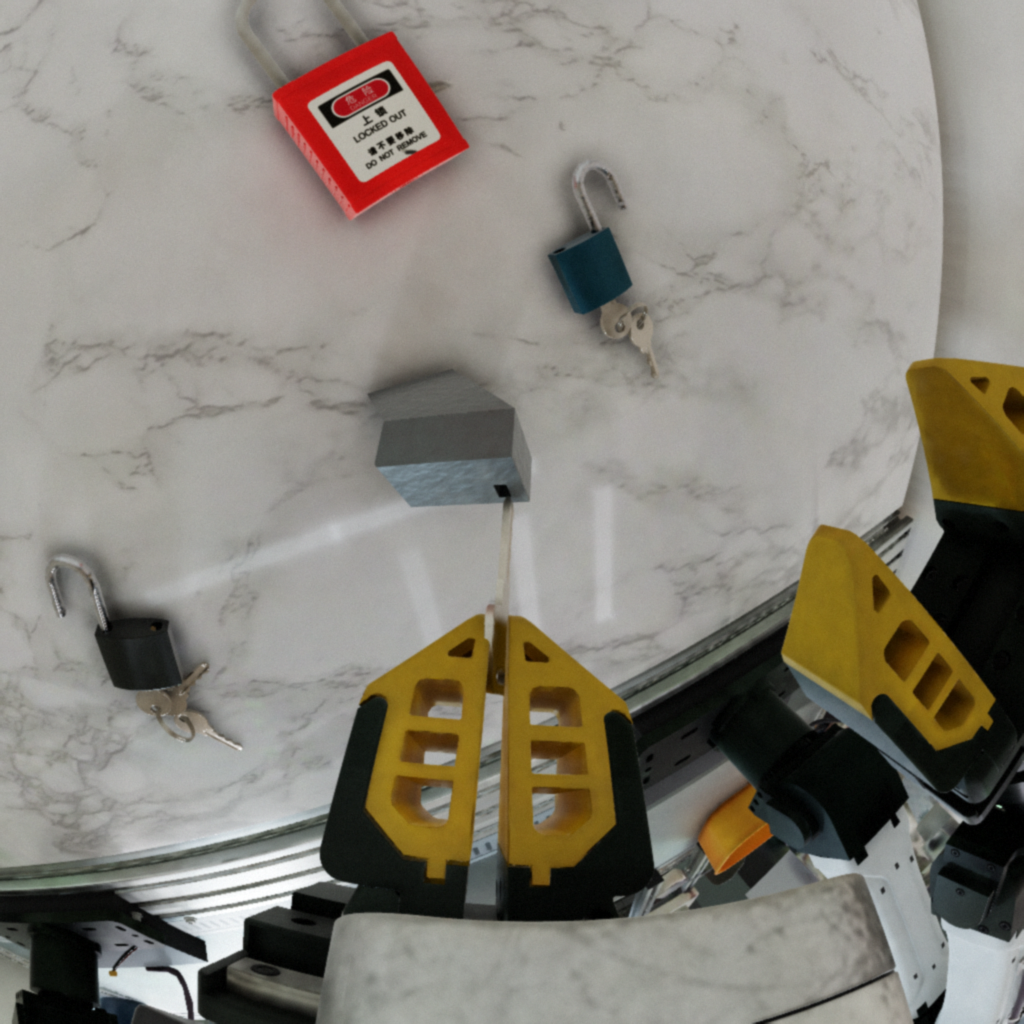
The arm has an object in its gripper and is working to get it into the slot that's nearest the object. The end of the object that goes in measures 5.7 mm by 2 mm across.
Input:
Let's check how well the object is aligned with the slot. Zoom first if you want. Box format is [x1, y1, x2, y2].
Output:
[440, 470, 600, 630]
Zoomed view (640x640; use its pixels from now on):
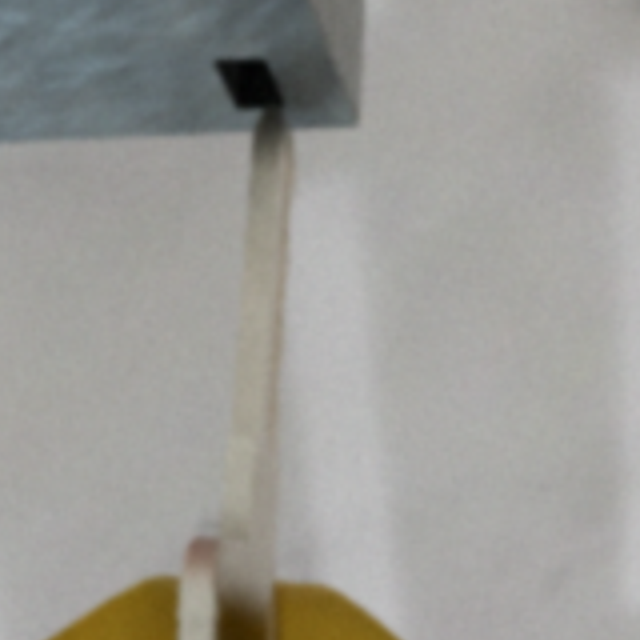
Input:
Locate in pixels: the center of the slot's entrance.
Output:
x=250, y=84
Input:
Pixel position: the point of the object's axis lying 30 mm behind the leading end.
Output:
x=246, y=548
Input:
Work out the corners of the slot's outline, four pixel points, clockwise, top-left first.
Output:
x=211, y=60, x=264, y=57, x=287, y=107, x=236, y=110
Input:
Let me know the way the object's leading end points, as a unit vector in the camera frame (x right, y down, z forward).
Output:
[0.06, -0.92, 0.38]
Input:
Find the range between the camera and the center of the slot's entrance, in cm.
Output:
13.4 cm
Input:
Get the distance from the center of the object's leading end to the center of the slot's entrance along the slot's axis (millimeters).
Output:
1 mm
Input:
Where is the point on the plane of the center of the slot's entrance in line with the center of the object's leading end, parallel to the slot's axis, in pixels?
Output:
x=277, y=103
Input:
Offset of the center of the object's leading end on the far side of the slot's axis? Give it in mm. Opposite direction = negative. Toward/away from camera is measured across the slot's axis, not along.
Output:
2
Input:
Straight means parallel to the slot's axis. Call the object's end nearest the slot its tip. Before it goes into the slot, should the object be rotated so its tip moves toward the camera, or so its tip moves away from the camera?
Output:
It should be rotated so its tip moves away from the camera.
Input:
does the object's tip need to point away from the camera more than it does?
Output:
yes
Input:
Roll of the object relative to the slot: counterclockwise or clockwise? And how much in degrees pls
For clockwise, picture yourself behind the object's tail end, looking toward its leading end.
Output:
clockwise, 1°
